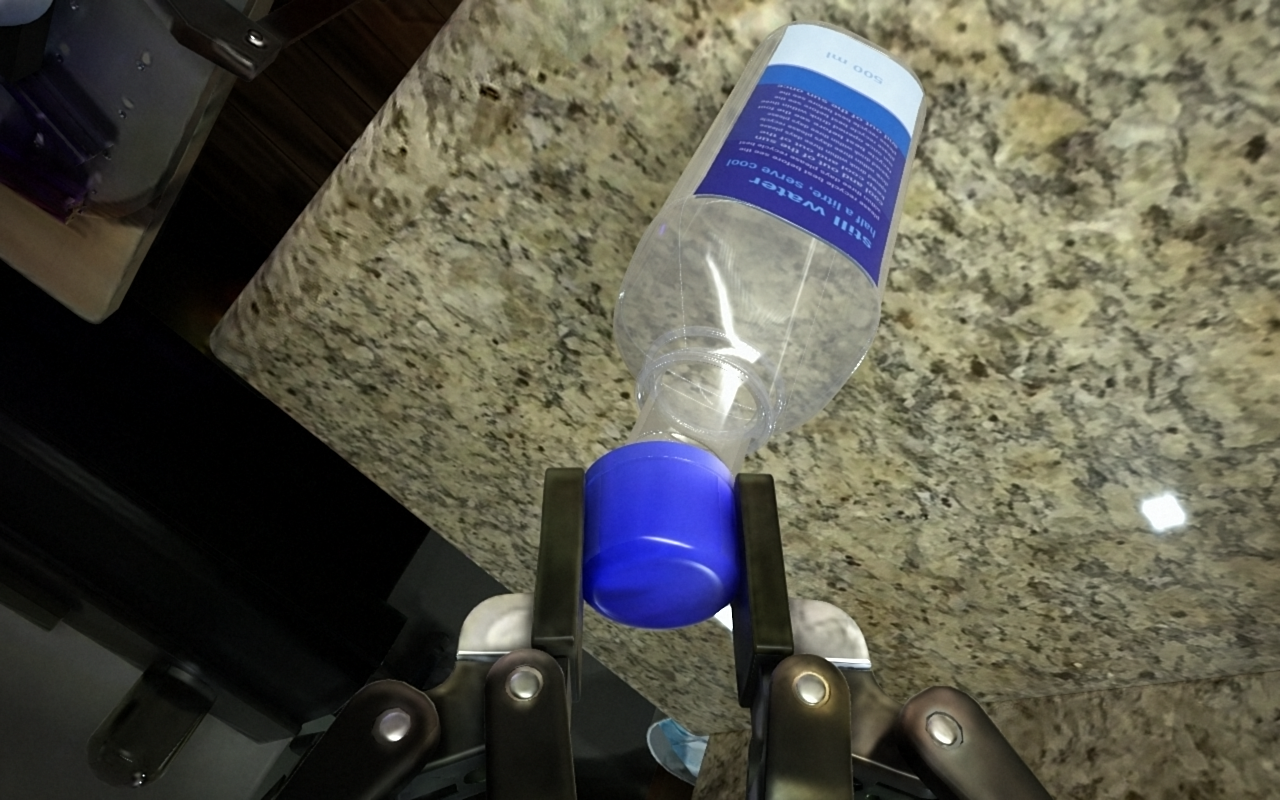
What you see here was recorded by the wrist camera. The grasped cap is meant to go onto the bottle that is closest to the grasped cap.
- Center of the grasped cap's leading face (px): x=657, y=491
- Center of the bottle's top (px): x=678, y=469
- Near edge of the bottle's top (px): x=693, y=433
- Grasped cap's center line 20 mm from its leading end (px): x=658, y=578
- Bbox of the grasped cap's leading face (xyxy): [580, 440, 734, 537]
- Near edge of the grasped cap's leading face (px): x=676, y=441
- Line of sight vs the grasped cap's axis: 51°
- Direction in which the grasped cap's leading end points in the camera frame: [0.01, -0.71, 0.71]
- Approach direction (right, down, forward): [0.33, -0.67, 0.67]
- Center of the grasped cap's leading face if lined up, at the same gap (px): x=659, y=513
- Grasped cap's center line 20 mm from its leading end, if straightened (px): x=623, y=573
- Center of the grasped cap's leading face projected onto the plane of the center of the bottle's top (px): x=676, y=446
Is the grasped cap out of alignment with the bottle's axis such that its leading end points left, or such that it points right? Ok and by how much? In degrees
Left, 18°
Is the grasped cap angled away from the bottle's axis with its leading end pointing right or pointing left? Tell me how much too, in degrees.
Left, 18°
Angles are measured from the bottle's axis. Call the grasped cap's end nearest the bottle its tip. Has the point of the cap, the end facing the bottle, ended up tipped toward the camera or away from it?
Away from it
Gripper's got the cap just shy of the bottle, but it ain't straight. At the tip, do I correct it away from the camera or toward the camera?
Toward
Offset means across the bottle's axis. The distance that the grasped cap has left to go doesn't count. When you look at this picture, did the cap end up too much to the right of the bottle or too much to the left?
left
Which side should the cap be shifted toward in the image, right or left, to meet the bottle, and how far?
Right, 2.1 mm
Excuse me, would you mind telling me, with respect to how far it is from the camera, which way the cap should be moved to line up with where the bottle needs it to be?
Farther from the camera
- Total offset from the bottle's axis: 7.0 mm
